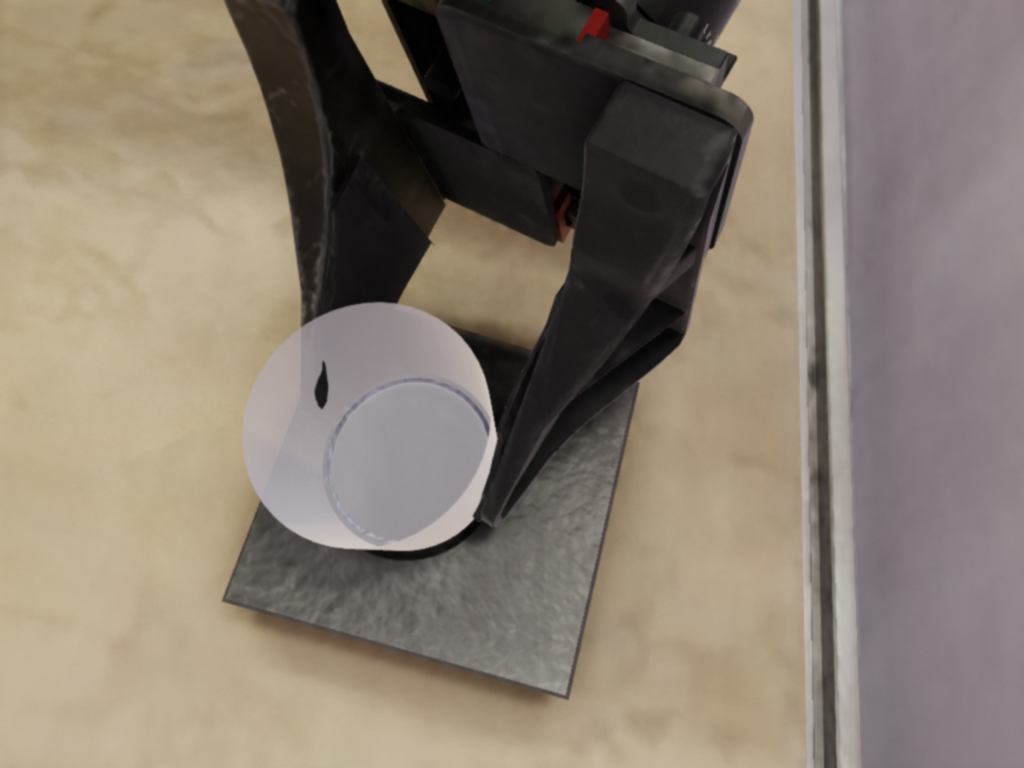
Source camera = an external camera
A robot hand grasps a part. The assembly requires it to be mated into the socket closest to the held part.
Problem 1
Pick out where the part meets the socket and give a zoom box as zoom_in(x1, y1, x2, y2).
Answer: zoom_in(230, 290, 580, 640)
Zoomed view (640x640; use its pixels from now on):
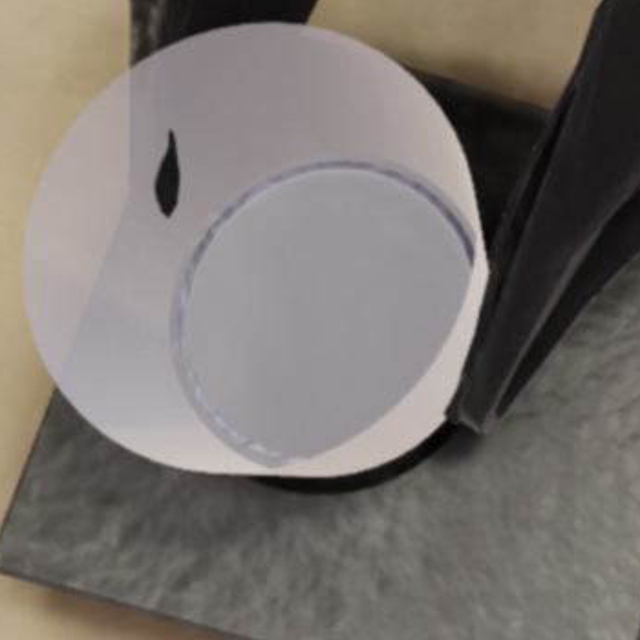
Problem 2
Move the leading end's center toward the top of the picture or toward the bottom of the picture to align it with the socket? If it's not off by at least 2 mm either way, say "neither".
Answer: neither
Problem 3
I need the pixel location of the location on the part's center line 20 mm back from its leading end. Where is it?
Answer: [298, 281]
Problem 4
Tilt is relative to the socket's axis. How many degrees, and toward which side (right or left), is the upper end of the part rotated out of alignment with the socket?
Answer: 14° to the left
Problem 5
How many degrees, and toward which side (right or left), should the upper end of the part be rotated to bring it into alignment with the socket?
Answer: 14° to the right
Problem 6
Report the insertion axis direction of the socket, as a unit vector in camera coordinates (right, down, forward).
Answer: [-0.12, 0.30, 0.95]
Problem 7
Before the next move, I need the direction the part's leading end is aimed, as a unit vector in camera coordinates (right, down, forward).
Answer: [0.11, 0.31, 0.94]
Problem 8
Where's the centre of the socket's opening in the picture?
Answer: [327, 325]
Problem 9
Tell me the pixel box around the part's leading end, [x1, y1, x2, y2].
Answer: [172, 156, 493, 477]
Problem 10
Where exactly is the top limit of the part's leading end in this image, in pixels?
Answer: [337, 155]
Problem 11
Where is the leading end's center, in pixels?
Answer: [330, 310]
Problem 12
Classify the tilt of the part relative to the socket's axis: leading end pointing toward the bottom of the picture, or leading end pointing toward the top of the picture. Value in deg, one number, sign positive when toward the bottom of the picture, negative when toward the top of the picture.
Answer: 1
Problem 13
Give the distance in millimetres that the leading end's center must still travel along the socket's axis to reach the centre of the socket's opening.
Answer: Unclear from nearly end-on: probably 0 to 21 mm. A look from the side would help.
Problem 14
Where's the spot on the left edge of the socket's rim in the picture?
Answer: [158, 321]
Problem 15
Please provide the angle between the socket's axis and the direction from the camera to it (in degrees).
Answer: 11
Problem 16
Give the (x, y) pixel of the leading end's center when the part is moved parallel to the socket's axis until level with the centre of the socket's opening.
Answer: [331, 322]
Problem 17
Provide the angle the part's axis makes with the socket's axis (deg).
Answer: 14
